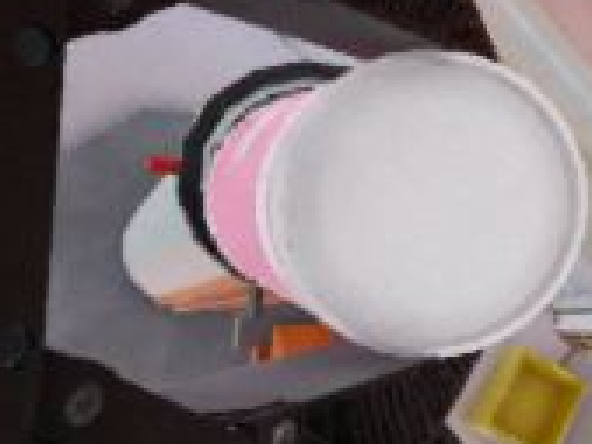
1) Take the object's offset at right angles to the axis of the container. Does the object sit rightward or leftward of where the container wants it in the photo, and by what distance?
Leftward, 4.7 mm
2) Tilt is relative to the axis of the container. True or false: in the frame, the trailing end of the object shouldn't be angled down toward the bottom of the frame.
True
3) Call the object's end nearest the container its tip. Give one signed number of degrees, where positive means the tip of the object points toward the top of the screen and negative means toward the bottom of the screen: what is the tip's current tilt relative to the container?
8
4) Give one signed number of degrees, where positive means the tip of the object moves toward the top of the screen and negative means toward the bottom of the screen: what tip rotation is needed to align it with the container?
-8
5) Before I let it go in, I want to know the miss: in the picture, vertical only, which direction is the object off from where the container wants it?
Down
